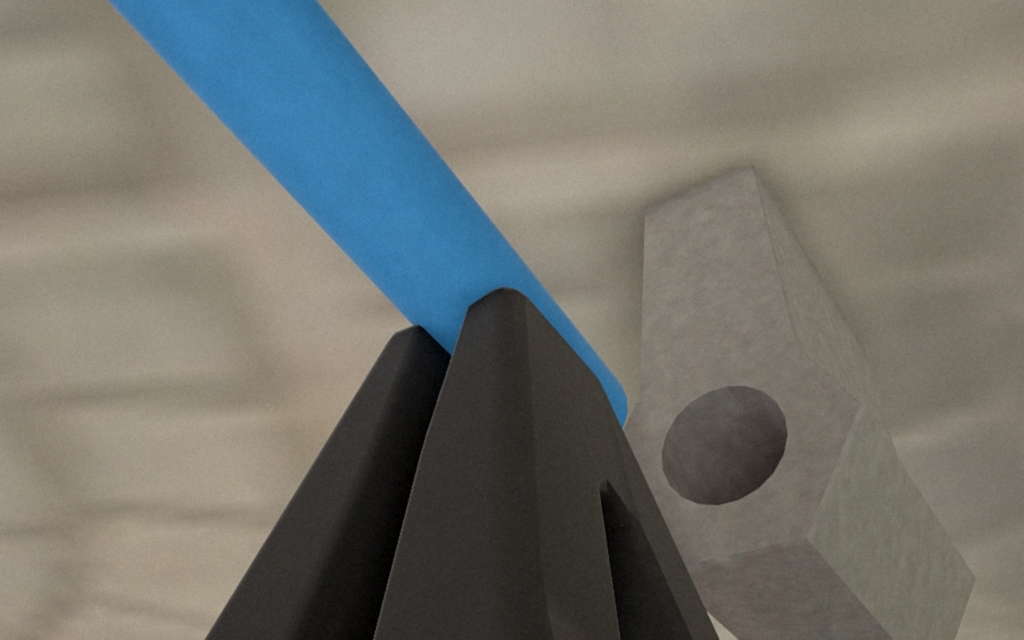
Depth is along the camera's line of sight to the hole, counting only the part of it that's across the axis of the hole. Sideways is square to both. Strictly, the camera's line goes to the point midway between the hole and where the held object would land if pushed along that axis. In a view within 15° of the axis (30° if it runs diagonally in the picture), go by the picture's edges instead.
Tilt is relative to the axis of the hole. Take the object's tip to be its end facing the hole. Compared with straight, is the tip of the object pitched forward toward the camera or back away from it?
The tip is pitched back away from the camera.

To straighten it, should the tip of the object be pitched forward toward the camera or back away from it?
The tip should be pitched forward toward the camera.

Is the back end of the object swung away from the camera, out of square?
No

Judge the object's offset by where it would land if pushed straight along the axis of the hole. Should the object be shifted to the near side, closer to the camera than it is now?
No

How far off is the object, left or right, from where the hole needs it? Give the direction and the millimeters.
8.4 mm left

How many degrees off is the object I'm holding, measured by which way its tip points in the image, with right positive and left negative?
-3°

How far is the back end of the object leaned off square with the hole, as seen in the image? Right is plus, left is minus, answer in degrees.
3°
